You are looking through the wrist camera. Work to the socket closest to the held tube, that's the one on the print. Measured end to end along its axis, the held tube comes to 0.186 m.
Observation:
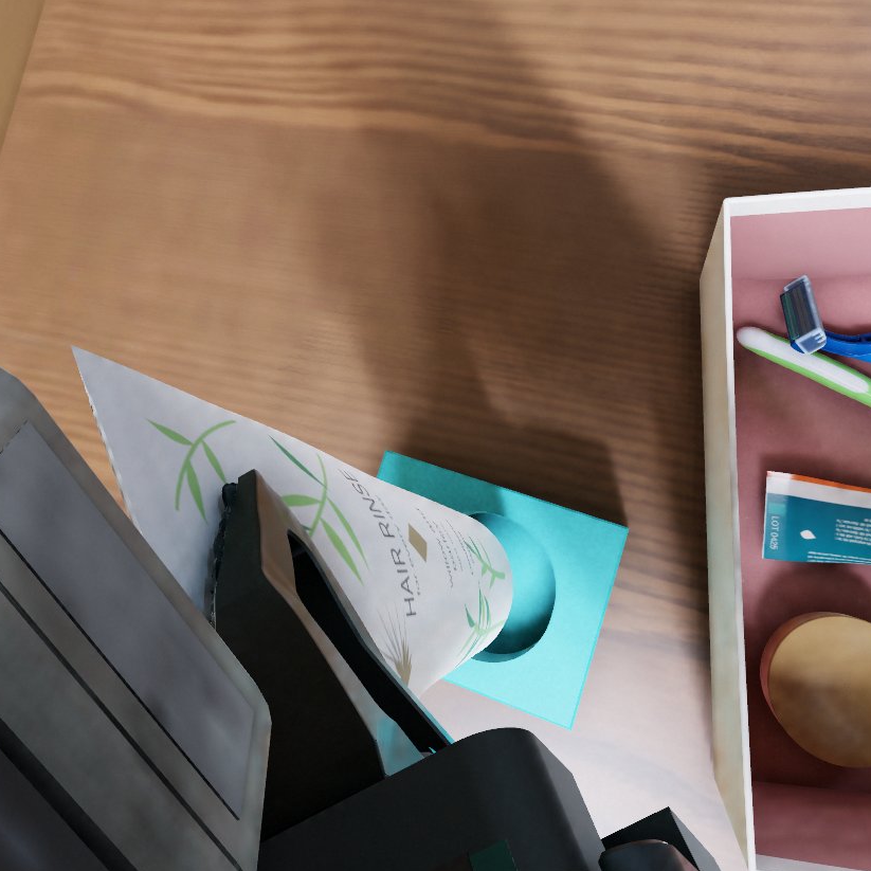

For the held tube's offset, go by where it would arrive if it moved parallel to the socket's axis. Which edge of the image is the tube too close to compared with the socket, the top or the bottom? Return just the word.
top
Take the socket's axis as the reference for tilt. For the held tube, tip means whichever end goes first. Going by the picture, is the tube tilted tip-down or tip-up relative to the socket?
tip-down
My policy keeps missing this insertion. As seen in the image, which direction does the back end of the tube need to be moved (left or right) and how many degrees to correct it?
Right, 2 degrees
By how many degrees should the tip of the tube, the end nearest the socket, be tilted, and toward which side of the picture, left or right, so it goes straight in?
2° to the left
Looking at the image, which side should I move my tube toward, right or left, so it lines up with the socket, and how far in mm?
Right, 11.3 mm
